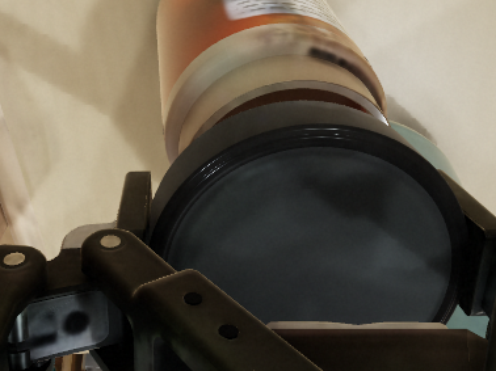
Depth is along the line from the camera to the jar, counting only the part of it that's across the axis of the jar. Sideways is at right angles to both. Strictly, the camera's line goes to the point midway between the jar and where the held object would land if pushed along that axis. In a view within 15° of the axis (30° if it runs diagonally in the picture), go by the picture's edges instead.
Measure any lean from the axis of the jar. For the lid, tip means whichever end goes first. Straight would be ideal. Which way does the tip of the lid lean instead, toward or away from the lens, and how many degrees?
Away from the lens, 14°

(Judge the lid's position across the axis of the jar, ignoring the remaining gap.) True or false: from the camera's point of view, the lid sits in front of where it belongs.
True

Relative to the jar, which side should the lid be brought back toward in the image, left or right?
Right
